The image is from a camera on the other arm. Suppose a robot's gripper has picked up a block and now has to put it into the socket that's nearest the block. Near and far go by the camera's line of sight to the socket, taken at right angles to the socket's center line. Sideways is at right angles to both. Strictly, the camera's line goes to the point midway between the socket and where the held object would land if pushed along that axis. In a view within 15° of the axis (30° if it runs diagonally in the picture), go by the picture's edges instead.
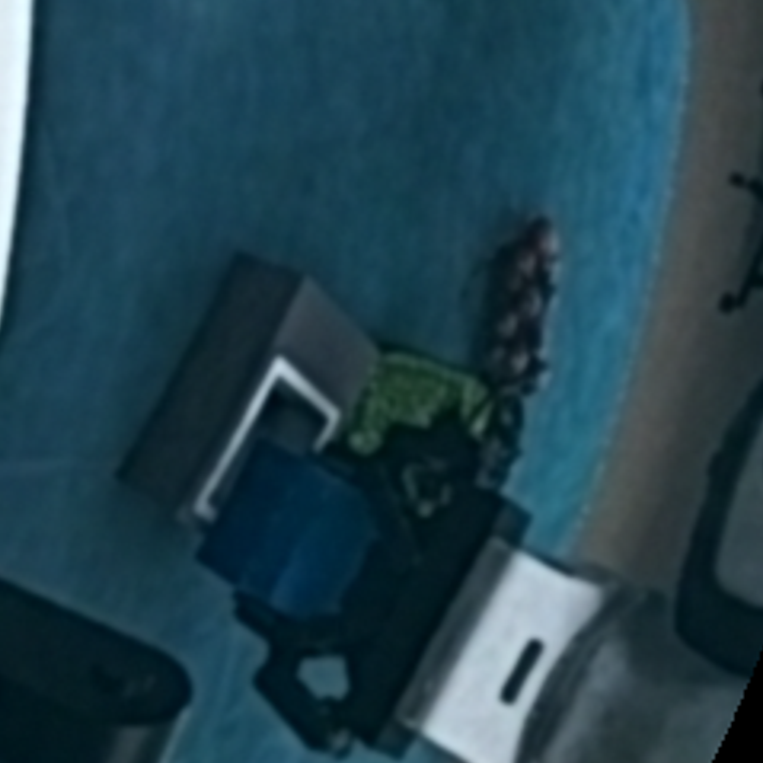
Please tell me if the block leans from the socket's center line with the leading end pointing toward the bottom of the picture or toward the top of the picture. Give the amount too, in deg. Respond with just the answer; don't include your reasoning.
down, 2°
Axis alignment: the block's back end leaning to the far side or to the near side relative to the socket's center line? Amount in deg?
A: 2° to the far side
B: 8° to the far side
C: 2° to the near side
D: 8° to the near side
D
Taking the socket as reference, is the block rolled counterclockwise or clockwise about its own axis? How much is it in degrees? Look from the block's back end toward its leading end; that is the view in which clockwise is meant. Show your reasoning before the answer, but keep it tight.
Across its leading end, its midline runs from [226, 575] to [290, 455]
Matched to the socket, that would run from [224, 574] to [292, 456]
So it's rolled about 3° counterclockwise
Answer: counterclockwise, 3°
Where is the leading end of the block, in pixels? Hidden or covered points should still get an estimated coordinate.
[259, 515]
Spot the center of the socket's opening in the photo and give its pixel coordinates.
[271, 460]
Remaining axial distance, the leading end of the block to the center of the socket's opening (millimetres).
7.8 mm
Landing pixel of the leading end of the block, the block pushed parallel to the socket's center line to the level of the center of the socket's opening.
[249, 509]
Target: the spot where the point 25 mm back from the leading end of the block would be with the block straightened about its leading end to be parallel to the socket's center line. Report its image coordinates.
[292, 536]
